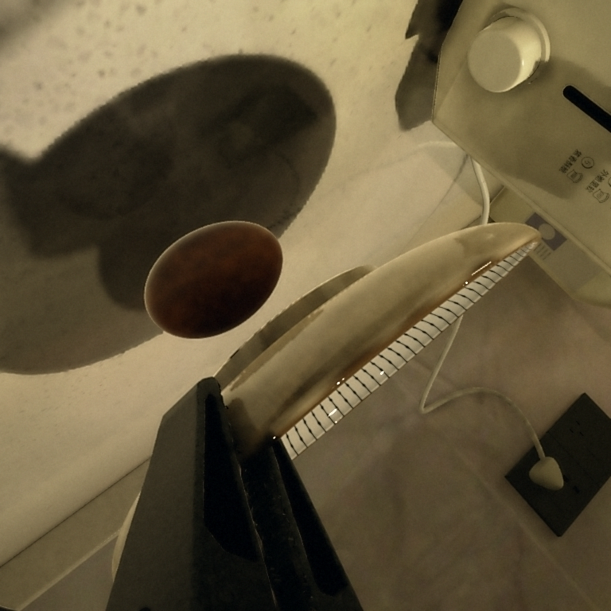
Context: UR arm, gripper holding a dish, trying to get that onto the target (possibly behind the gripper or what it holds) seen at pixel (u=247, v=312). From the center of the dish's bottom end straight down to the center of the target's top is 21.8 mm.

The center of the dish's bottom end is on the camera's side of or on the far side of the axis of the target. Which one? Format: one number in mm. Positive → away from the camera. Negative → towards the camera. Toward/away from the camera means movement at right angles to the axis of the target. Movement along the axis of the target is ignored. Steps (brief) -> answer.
Leading end at (287, 341), target at (247, 312)
Gap along the axis ≈ 21.8 mm
Pushed straight on, it lands at (252, 298)
Its miss has a component of 8.0 px towards the camera
Scale that way ≈ 0.73 px/mm
Offset = 8.0 / 0.73 = 11.0 mm
So: -11.0
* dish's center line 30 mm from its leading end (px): (340, 404)
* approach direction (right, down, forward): [-0.63, -0.74, 0.22]
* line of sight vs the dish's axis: 79°
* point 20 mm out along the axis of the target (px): (278, 350)
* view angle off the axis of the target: 74°
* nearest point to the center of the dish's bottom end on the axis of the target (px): (281, 354)
